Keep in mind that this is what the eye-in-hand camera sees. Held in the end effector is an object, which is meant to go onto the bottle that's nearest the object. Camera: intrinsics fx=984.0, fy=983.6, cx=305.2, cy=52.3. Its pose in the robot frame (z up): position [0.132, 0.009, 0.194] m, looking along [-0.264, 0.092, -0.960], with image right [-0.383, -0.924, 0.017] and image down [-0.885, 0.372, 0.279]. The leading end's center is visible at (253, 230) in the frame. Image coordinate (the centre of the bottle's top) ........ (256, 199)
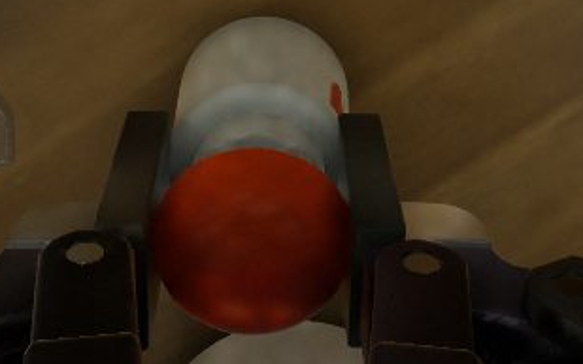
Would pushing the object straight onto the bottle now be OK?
Not yet. Tilt the object's back end 9 degrees toward the camera, pivoting on its leading end. Move the object 2.4 mm toward the camera. Then slide it straight on.
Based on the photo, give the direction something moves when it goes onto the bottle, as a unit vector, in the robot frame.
[0.00, 0.00, -1.00]
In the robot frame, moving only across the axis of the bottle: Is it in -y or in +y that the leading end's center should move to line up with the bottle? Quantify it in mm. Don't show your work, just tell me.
1.2 mm -y
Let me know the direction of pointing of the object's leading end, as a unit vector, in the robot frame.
[0.15, -0.04, -0.99]
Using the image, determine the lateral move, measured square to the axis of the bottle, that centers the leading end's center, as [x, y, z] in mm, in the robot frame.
[2.1, -1.2, 0.0]
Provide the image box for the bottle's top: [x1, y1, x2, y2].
[186, 133, 326, 262]
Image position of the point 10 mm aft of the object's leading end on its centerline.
(252, 270)
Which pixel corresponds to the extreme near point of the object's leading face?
(260, 145)
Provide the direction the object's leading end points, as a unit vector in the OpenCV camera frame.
[-0.04, -0.42, 0.91]
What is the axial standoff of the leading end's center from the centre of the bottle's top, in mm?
6.0
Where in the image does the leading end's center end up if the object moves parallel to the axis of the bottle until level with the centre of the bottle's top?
(254, 212)
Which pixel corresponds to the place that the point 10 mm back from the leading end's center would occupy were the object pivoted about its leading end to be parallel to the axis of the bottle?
(251, 261)
